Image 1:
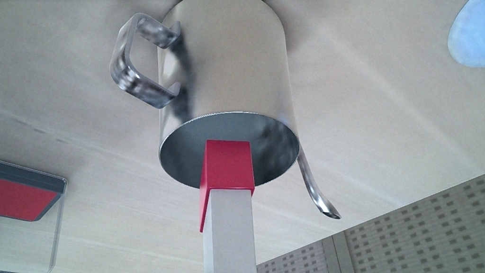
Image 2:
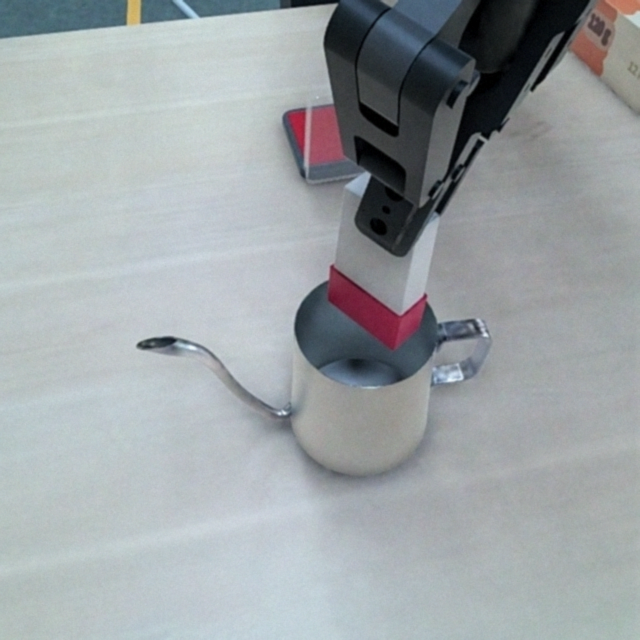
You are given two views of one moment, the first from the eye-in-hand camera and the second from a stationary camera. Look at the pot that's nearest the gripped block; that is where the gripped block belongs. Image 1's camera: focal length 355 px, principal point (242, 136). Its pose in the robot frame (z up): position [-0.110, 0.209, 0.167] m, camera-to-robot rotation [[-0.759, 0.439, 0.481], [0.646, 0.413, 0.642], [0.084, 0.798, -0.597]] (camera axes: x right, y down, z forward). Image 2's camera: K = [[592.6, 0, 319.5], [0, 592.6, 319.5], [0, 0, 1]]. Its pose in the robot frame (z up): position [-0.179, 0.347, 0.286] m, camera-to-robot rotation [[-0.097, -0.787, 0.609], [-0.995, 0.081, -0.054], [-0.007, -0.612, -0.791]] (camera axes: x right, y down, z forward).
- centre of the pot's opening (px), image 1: (230, 157)
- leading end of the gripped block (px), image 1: (222, 167)
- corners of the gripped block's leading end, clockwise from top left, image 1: (206, 139), (250, 141), (236, 190), (199, 189)
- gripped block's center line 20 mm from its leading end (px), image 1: (224, 207)
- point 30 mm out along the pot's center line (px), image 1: (235, 219)
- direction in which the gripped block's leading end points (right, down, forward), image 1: [-0.07, -0.77, 0.63]
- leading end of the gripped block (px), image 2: (372, 313)
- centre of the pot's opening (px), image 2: (365, 326)
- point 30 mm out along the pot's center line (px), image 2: (369, 280)
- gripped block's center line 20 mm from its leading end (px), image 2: (377, 284)
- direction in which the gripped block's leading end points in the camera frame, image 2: [-0.03, 0.60, 0.80]
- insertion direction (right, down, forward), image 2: [0.01, 0.61, 0.79]
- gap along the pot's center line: 5 mm
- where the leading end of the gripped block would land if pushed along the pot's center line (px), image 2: (371, 321)
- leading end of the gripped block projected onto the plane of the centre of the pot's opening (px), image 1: (222, 157)

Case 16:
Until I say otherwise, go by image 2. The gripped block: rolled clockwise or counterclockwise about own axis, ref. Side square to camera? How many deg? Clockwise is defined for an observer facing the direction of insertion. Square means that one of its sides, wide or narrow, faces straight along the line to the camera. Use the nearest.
33.9 degrees clockwise

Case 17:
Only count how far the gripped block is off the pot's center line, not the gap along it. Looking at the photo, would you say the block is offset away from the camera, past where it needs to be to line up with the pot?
Yes

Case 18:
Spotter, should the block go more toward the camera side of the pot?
Yes

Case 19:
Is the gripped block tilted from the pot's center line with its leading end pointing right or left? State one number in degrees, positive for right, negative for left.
-2.3

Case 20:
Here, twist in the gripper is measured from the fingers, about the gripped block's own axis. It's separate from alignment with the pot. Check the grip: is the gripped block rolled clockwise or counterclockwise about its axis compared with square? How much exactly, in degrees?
9.1 degrees clockwise

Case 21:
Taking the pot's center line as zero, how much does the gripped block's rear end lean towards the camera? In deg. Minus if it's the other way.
+0.6
